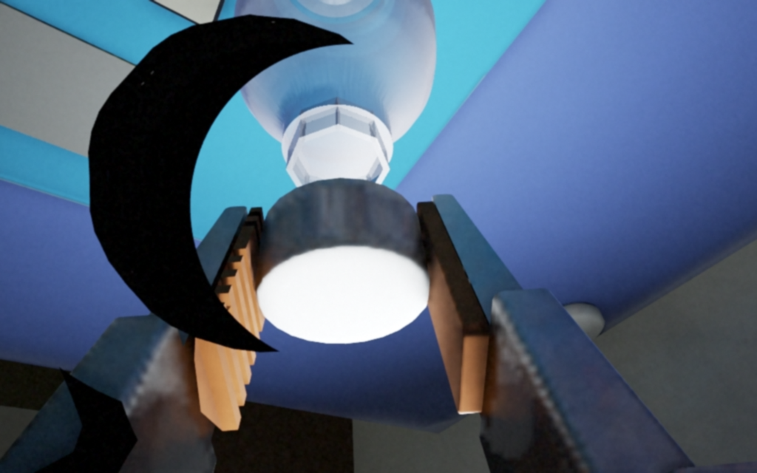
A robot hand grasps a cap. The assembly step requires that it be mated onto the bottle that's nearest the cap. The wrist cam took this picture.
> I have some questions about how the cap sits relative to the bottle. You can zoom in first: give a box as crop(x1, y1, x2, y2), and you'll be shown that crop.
crop(120, 0, 530, 410)
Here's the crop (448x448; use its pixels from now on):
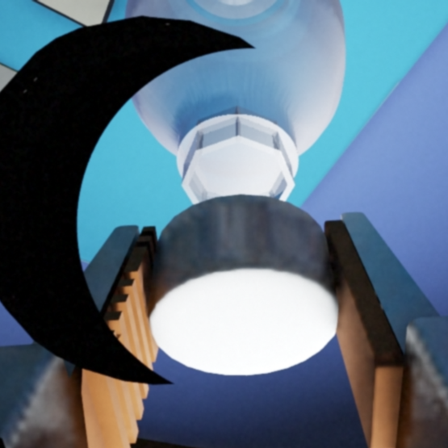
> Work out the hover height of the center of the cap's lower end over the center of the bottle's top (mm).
26 mm
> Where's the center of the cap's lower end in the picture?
[243, 254]
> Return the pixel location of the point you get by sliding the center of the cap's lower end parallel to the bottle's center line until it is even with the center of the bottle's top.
[240, 165]
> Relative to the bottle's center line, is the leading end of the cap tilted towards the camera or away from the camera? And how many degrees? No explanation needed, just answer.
Towards, 2.8°
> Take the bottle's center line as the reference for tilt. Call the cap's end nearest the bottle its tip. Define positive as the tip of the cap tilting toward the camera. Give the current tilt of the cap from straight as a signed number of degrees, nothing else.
2.8
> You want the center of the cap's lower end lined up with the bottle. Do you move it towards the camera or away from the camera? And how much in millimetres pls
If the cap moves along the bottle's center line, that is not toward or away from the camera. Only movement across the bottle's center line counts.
Away, 5 mm
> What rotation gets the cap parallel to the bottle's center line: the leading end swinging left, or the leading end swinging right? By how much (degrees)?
Right, 0.2°
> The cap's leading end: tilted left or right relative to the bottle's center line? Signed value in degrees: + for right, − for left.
-0.2
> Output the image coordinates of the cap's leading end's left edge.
[156, 256]
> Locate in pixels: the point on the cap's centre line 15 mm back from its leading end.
[245, 325]
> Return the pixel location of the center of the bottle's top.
[239, 185]
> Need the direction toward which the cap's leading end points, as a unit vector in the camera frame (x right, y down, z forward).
[-0.08, -0.75, 0.65]
